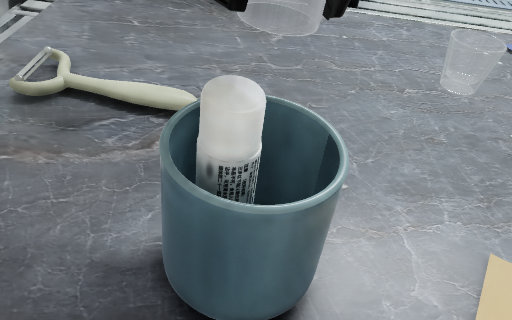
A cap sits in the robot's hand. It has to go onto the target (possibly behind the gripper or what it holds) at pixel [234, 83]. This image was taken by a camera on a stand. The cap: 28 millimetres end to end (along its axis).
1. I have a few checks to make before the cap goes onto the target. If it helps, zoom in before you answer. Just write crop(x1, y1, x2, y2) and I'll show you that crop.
crop(180, 0, 370, 190)
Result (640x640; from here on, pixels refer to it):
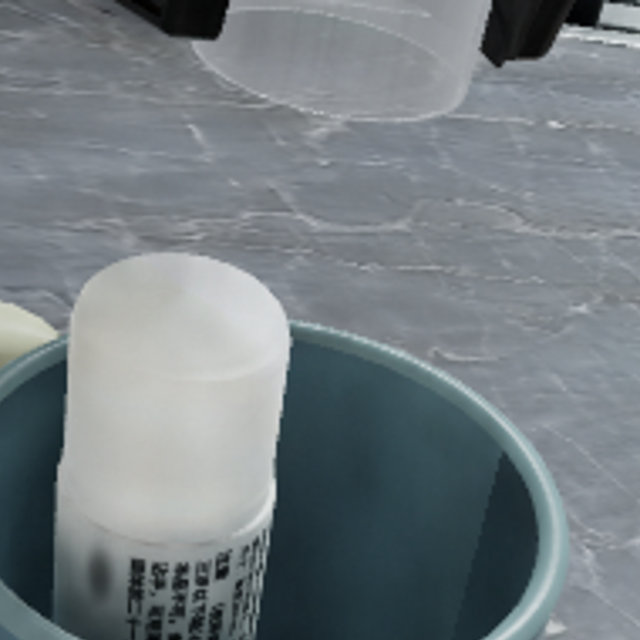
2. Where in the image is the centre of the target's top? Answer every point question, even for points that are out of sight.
(182, 281)
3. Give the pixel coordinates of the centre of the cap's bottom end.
(329, 61)
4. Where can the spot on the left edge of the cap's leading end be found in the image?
(189, 34)
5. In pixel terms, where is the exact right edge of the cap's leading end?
(466, 87)
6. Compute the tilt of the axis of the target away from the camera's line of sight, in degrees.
60°
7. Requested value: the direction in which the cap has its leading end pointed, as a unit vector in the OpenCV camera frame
[-0.17, 0.77, 0.62]
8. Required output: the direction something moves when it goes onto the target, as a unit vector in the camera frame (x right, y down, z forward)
[-0.11, 0.76, 0.64]
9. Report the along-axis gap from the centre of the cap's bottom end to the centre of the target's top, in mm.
27.0 mm
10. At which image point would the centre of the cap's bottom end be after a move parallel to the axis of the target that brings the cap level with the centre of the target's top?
(291, 318)
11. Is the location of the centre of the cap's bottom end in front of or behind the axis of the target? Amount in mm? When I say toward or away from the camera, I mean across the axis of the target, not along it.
In front, 4.6 mm
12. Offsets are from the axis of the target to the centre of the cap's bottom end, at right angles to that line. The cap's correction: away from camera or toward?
Away from the camera.
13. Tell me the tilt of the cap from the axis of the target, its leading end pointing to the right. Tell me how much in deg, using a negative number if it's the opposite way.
-4
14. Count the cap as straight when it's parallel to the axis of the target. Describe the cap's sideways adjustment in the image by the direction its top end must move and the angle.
Left, 4°
